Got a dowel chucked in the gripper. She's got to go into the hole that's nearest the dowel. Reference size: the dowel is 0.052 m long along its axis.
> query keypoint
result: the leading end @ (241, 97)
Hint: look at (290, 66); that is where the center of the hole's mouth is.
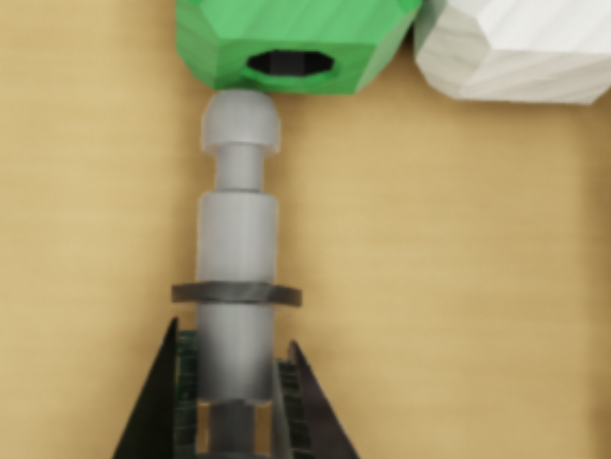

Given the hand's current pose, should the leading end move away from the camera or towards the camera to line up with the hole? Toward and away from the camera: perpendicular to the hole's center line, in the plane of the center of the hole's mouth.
towards
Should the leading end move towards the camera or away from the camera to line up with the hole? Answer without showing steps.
towards
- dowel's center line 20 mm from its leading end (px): (236, 251)
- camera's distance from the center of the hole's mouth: 14.4 cm
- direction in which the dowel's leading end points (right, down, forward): [0.03, -0.99, 0.15]
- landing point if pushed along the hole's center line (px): (242, 77)
